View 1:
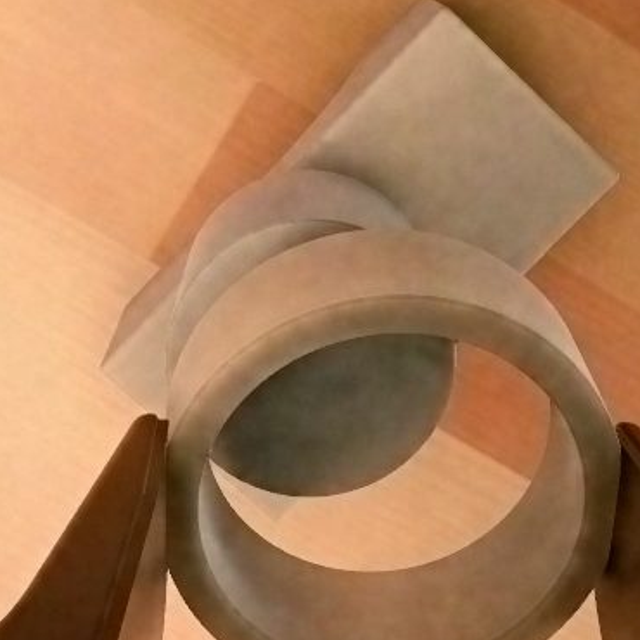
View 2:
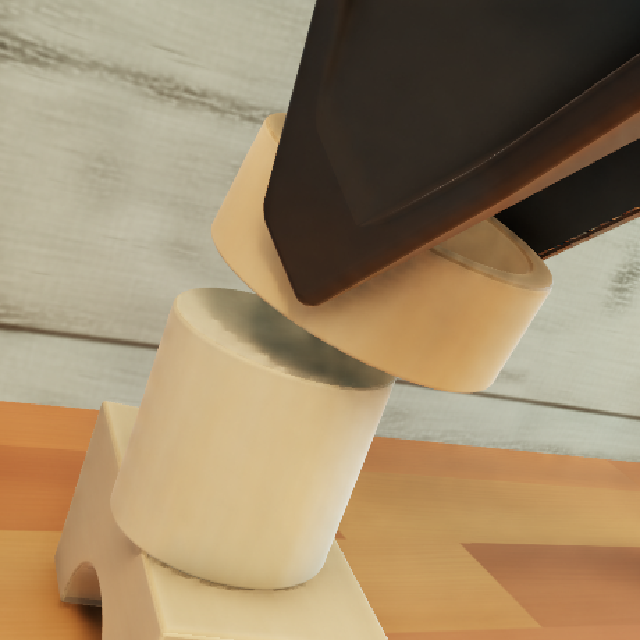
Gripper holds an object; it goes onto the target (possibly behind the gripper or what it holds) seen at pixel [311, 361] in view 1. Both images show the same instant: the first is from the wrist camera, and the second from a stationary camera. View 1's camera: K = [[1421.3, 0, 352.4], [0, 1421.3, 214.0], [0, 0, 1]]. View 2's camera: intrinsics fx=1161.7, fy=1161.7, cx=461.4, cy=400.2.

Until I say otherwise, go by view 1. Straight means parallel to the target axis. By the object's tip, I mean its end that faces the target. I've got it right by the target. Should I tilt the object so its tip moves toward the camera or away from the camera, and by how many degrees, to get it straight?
Tip away from the camera, 9°
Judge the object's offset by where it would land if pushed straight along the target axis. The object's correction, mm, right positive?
-6 mm
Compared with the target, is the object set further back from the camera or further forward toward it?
Further back
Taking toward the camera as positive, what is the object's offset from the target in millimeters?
-5 mm
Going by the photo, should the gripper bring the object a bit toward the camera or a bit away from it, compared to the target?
A bit toward the camera, 5 mm.
